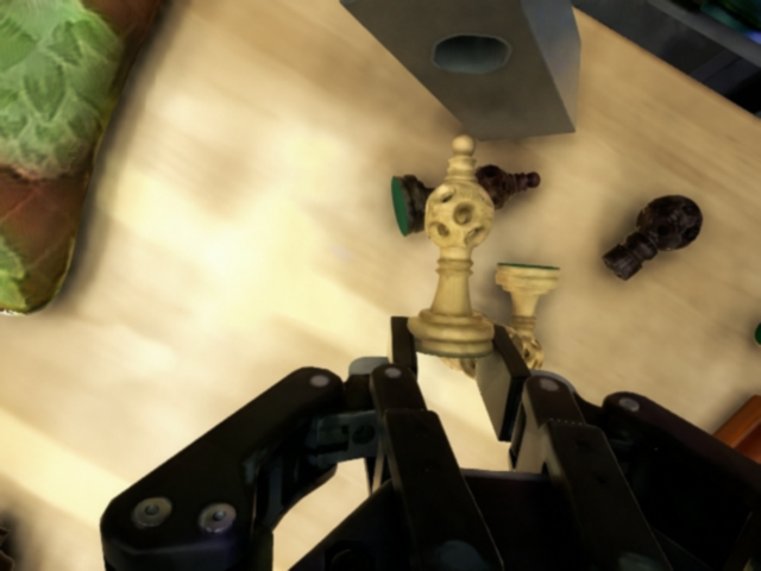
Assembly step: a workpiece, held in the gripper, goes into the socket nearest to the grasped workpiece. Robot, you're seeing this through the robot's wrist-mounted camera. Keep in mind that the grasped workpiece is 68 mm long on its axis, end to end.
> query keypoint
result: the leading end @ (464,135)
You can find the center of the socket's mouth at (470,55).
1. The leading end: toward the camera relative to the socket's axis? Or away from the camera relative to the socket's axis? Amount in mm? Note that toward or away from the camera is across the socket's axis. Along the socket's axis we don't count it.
0.0 mm
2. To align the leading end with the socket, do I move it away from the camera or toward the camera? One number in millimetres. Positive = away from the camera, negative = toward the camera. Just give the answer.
0.0
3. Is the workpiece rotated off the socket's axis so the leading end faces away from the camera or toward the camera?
Toward
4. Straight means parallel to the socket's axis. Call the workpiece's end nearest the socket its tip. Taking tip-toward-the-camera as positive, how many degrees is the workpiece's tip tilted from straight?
5 degrees
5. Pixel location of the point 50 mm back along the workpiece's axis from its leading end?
(453,293)
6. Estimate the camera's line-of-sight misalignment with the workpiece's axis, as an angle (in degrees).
76 deg
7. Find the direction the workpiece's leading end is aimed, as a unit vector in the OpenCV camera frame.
[0.06, -1.00, -0.07]
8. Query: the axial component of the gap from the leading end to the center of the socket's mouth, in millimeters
25.5 mm
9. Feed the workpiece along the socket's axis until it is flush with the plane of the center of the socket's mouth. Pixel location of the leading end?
(469,55)
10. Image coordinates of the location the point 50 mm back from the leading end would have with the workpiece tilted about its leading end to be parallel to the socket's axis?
(453,293)
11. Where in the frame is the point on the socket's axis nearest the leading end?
(464,135)
